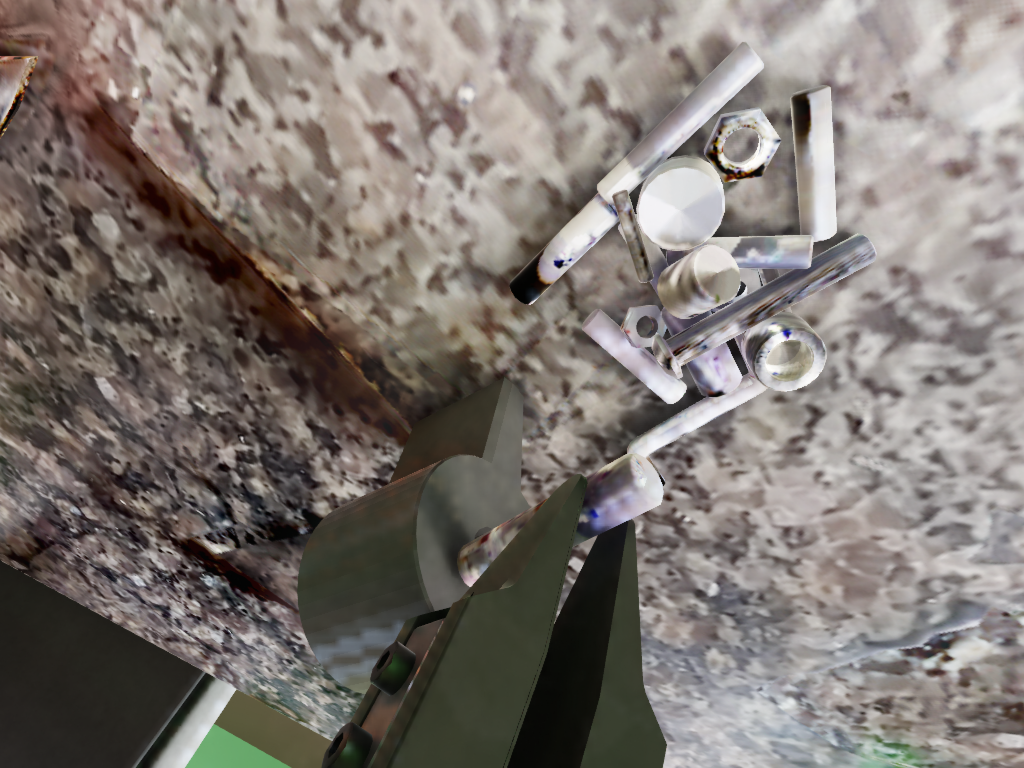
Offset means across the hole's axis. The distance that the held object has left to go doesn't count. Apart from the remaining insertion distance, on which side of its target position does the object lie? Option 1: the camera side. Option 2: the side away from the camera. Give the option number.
1

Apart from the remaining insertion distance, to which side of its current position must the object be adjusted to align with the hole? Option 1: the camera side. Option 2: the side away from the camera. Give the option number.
2

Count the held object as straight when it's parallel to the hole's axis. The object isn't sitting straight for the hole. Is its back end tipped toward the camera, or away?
Toward

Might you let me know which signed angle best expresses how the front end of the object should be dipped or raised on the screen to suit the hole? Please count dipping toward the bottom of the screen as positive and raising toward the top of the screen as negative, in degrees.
-7.1°

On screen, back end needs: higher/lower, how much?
Lower, 7.1°

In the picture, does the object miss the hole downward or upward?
It misses downward in the picture.

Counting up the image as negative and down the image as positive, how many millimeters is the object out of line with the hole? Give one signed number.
+2 mm

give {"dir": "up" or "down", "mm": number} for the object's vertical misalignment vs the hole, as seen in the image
{"dir": "down", "mm": 2}
